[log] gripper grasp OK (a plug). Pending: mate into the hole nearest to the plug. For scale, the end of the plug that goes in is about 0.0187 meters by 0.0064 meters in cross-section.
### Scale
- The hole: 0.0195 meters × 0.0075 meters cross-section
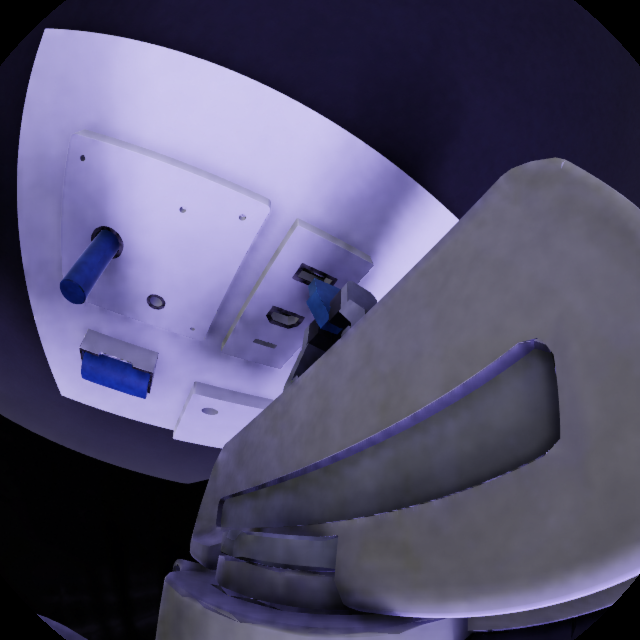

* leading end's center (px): (326, 288)
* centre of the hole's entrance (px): (315, 278)
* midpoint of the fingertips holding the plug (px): (339, 309)
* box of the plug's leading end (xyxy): [308, 277, 343, 298]
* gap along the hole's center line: 0.0116 m
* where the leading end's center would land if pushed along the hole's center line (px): (323, 274)
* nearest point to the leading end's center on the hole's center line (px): (317, 292)
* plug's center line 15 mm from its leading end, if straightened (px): (329, 308)
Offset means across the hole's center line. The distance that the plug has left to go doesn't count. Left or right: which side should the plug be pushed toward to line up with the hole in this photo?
left
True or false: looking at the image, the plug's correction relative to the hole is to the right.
False
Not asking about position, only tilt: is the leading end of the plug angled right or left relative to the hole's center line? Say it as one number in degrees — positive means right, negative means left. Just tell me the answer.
-1
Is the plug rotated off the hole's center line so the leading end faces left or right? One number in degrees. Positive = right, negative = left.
-1
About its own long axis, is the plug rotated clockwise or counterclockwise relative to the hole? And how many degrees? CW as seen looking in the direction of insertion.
0°
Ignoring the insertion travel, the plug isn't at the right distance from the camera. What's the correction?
Move it farther from the camera.
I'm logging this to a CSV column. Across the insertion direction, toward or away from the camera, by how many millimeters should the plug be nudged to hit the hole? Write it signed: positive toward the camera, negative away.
-1.7
